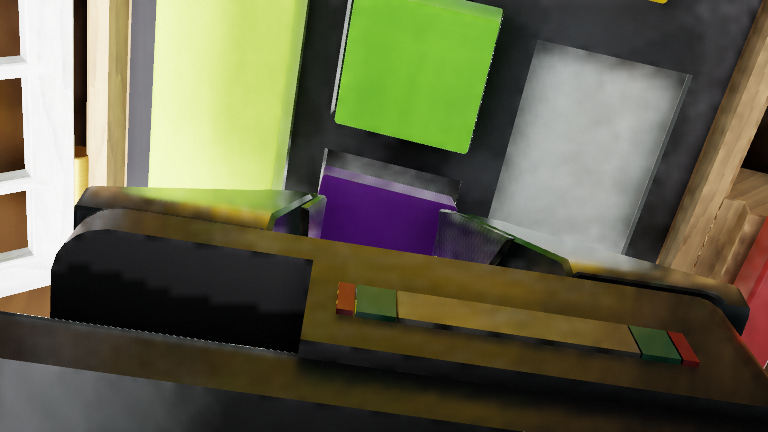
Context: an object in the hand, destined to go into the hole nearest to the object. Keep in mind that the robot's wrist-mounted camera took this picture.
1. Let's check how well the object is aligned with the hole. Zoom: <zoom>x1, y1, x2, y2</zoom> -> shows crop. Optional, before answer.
<zoom>250, 40, 570, 360</zoom>
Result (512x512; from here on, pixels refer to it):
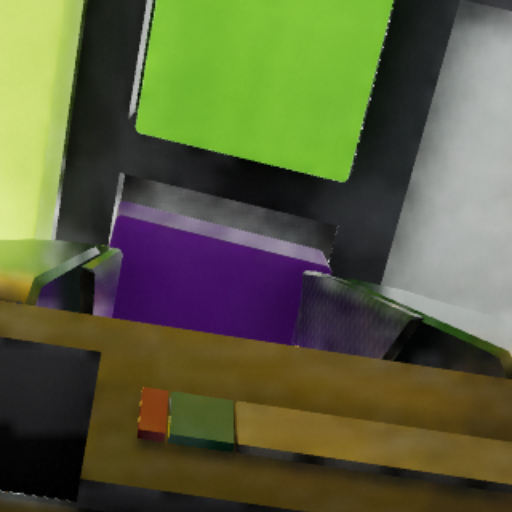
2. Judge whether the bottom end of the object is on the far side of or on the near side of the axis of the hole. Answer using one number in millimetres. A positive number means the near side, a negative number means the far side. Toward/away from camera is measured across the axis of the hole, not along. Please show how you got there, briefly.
Leading end at (196, 323), hole at (208, 294)
Gap along the axis ≈ 8.8 mm
Pushed straight in, it lands at (208, 291)
Its miss has a component of 2.5 px to the near side
Scale that way ≈ 6.29 px/mm
Offset = 2.5 / 6.29 = 0.4 mm
Final answer: +0.4
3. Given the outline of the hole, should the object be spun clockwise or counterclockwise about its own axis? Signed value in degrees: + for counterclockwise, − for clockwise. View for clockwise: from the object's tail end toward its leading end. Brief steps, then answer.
Across its leading end, its midline runs from (95, 298) to (296, 347)
Matched to the hole, that would run from (93, 304) to (297, 342)
So it's rolled about 3° clockwise
Final answer: +3
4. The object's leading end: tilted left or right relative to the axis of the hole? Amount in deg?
6° left
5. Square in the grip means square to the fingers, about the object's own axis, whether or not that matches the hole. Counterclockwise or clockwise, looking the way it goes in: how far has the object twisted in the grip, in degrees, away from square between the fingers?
clockwise, 5 degrees
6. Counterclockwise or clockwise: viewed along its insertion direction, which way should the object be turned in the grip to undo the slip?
It should be turned counterclockwise in the grip.
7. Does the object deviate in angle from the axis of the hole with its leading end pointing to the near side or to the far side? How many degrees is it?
18° to the far side
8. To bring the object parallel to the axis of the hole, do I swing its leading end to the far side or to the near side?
Near side
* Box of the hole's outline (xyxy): [89, 171, 339, 408]
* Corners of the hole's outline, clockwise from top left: (118, 171), (339, 225), (292, 408), (89, 357)
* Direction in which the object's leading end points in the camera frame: [-0.03, -0.23, 0.97]
